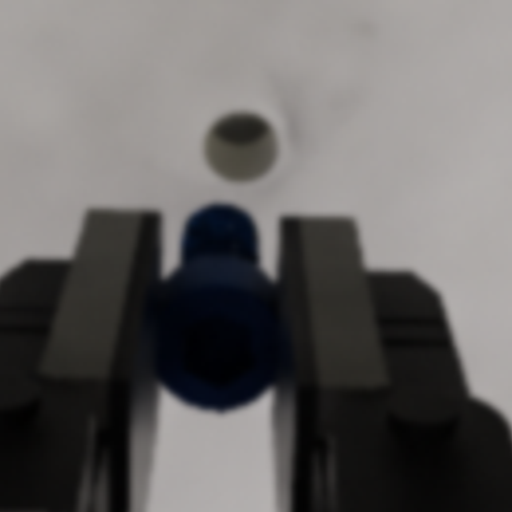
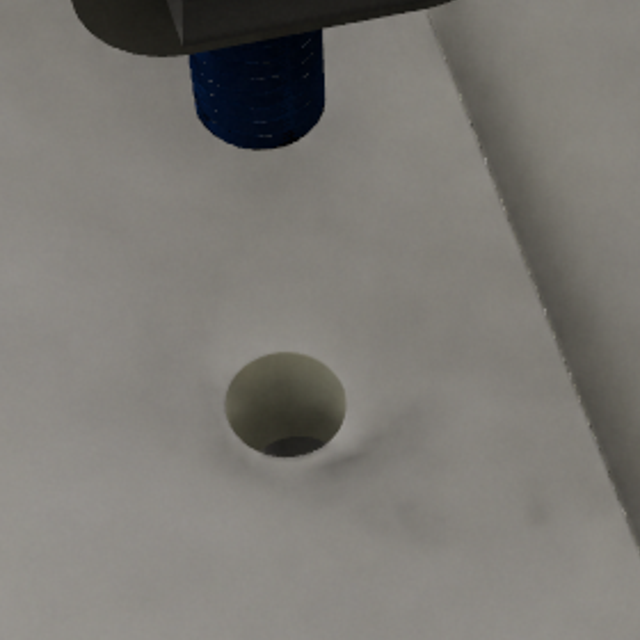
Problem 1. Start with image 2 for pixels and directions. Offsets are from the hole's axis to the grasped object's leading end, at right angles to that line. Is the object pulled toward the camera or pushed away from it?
pushed

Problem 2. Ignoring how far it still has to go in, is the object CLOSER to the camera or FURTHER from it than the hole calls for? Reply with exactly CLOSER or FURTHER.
FURTHER

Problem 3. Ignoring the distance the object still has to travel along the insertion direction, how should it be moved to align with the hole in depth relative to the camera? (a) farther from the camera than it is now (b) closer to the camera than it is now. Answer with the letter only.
b

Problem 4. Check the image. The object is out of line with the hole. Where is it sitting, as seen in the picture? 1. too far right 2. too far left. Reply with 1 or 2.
1

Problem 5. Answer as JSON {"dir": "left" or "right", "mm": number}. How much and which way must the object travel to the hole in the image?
{"dir": "left", "mm": 1}
